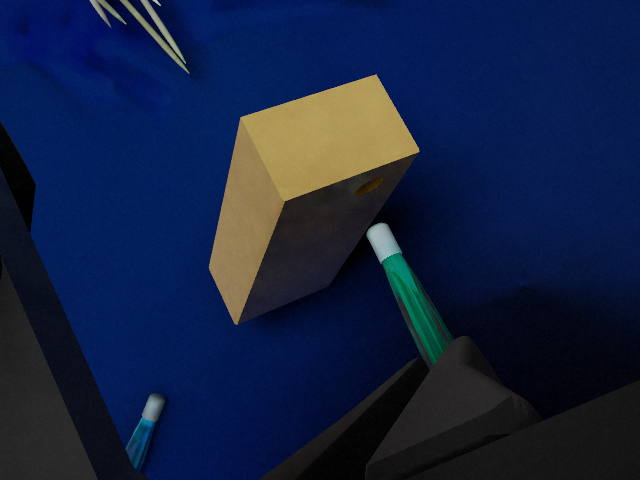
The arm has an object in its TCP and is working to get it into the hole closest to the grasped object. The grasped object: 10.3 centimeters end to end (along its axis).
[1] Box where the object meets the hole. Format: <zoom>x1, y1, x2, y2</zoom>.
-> <zoom>270, 120, 510, 360</zoom>
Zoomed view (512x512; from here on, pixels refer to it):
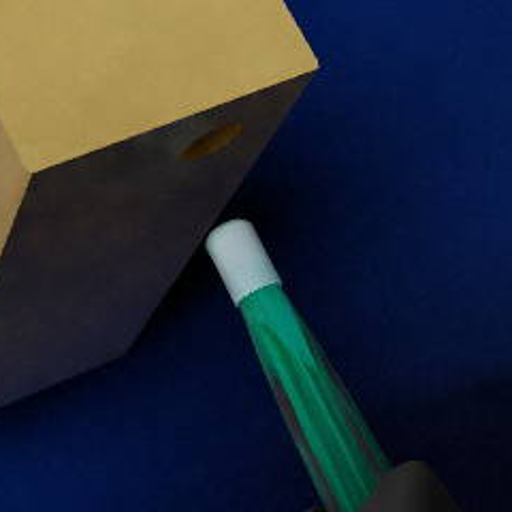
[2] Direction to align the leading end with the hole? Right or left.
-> right
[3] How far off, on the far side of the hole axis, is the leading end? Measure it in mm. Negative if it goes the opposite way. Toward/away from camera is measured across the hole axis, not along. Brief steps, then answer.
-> Leading end at x=223, y=226, hole at x=211, y=142
Gap along the axis ≈ 5.9 mm
Pushed straight in, it lands at x=198, y=179
Its miss has a component of 26.1 px farther from the camera
Scale that way ≈ 2.73 px/mm
Offset = 26.1 / 2.73 = 9.6 mm
=> 9.6
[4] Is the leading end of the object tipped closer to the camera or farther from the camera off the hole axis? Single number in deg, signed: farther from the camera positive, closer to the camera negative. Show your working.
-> If it were straight, the object would be seen about 76° from end-on
It's seen about 74° from end-on
Its back end leans 76 - 74 = 2° closer to the camera, so its leading end points farther from the camera
=> 2
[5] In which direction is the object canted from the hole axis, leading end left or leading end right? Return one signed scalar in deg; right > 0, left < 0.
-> 1
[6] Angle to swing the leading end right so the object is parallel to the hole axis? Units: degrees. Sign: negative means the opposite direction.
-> -1
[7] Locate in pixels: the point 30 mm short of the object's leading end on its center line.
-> x=356, y=484
